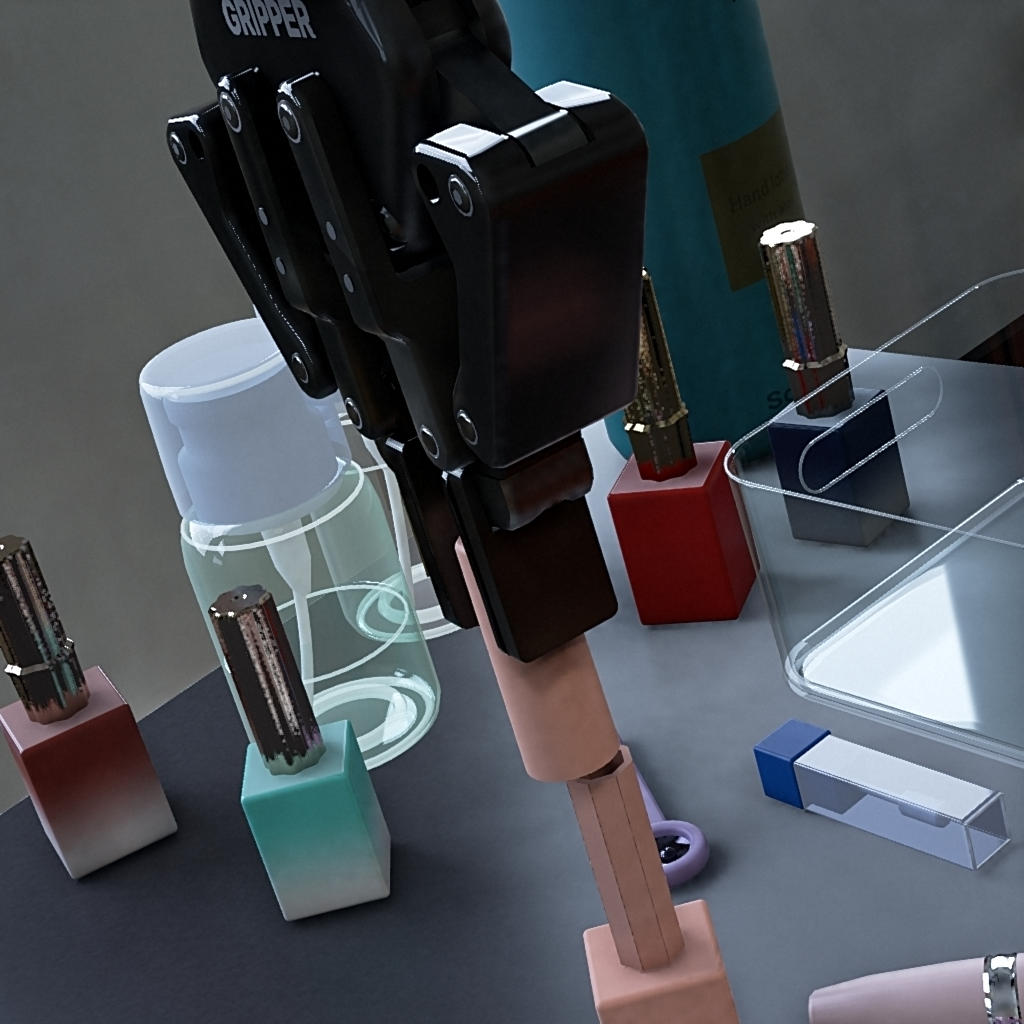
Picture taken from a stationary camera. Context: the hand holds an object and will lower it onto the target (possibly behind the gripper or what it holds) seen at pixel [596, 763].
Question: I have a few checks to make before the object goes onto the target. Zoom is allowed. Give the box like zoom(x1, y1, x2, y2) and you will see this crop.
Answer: zoom(430, 570, 690, 830)
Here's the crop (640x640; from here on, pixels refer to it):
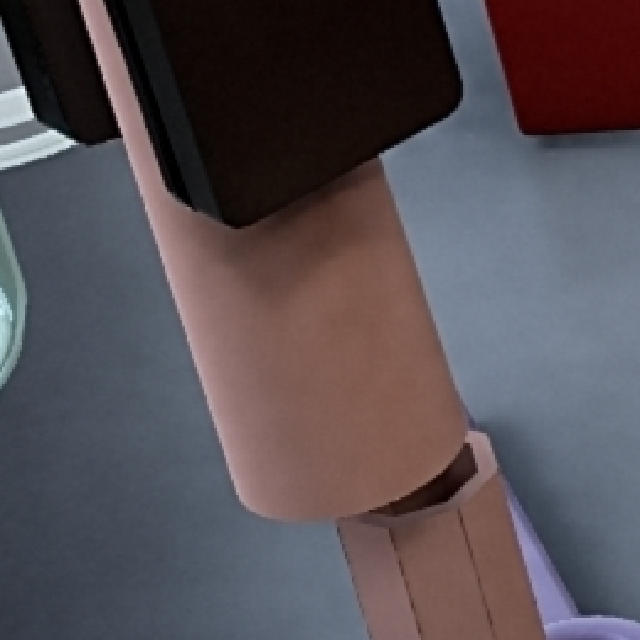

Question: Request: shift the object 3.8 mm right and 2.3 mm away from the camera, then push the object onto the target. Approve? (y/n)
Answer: No. Tilt the object's top 3.4° toward the camera, pivoting on its leading end. Then make that move, and push it straight on.

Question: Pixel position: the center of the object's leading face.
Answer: [351, 455]

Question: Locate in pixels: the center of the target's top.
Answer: [410, 475]

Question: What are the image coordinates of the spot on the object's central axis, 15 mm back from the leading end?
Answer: [295, 283]

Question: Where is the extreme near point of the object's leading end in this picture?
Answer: [367, 511]

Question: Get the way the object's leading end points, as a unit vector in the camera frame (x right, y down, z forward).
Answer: [0.28, 0.89, 0.37]

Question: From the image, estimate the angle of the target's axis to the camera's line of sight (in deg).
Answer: 58.5°

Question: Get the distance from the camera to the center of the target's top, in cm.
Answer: 41.9 cm

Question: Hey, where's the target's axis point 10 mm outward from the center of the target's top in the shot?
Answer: [378, 364]

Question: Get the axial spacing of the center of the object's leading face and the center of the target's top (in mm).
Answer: 4.5 mm

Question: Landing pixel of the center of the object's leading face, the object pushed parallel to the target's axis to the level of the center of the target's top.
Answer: [366, 504]
